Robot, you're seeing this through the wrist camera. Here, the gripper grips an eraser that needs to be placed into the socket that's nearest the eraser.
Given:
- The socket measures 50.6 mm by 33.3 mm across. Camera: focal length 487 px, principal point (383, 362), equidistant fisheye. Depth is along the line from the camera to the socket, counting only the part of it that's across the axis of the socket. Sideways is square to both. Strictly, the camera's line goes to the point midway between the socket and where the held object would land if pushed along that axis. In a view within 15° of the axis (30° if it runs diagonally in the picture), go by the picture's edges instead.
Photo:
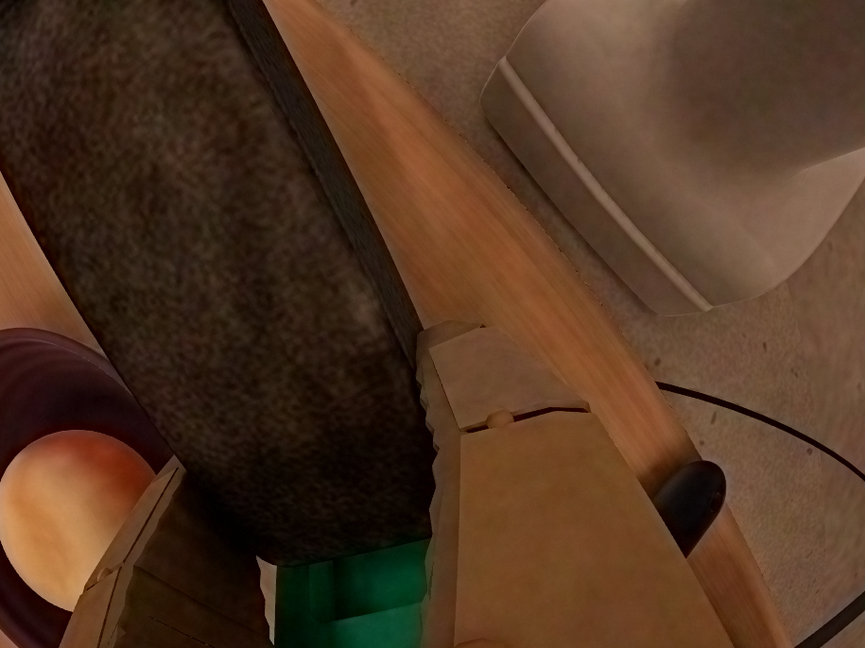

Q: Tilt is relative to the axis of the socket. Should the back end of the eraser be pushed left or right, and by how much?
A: Right, 2°
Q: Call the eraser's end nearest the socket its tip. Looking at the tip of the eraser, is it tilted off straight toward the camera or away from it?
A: Toward
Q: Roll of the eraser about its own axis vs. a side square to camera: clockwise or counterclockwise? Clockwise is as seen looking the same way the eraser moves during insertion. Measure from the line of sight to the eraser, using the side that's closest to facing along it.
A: clockwise
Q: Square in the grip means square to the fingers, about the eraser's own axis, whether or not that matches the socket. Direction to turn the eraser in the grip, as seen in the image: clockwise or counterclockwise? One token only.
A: counterclockwise
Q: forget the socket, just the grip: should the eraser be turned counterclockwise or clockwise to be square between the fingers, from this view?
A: counterclockwise
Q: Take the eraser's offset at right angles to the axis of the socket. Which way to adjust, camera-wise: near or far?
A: Near.
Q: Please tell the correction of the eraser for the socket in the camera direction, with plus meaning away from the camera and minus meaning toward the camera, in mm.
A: -1.5 mm
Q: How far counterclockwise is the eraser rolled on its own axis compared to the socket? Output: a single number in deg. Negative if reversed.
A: -6
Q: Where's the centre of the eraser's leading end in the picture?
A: (372, 504)
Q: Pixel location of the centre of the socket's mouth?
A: (399, 548)
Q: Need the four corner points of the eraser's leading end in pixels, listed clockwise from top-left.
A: (305, 481), (456, 436), (466, 532), (281, 573)
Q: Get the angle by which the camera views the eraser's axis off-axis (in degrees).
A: 51 degrees
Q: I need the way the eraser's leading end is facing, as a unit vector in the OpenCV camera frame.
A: [0.40, 0.81, 0.43]
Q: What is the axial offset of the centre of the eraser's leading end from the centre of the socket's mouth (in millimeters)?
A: 19.0 mm
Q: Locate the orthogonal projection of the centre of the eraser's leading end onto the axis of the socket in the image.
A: (375, 508)
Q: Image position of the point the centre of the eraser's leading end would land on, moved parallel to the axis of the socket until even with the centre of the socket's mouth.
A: (396, 545)
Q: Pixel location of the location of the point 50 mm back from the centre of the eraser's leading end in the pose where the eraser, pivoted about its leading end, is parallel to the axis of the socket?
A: (278, 331)
